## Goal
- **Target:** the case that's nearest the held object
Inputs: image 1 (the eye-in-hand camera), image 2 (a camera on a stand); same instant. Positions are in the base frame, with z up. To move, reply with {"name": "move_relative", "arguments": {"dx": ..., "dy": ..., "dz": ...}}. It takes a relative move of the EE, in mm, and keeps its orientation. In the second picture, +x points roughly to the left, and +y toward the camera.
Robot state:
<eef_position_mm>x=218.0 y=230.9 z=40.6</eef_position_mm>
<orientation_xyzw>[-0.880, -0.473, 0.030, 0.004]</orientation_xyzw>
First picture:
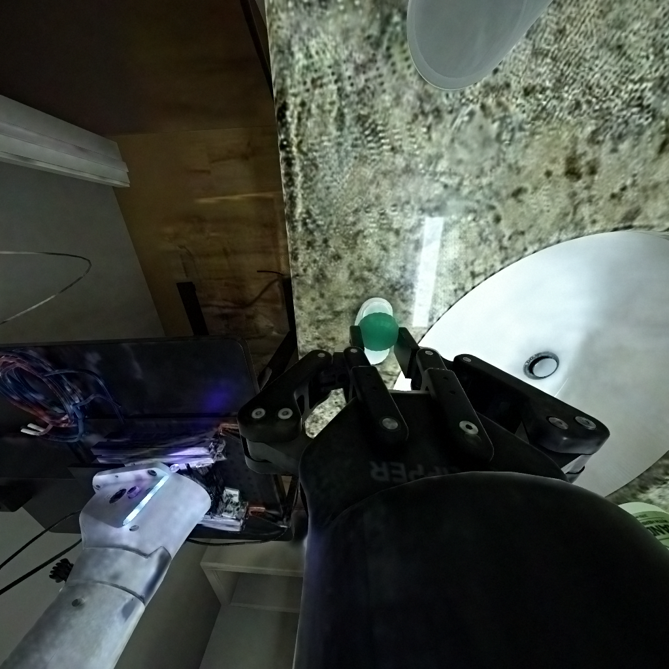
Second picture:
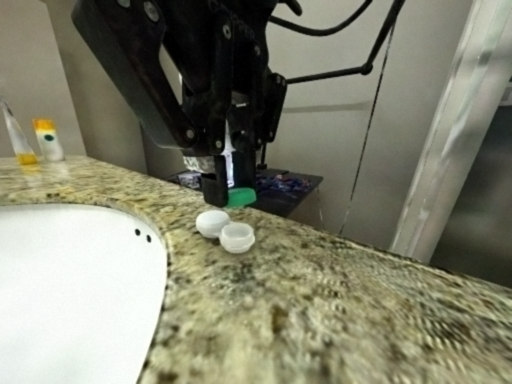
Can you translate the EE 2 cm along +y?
{"name": "move_relative", "arguments": {"dx": 0.0, "dy": 20.0, "dz": 0.0}}
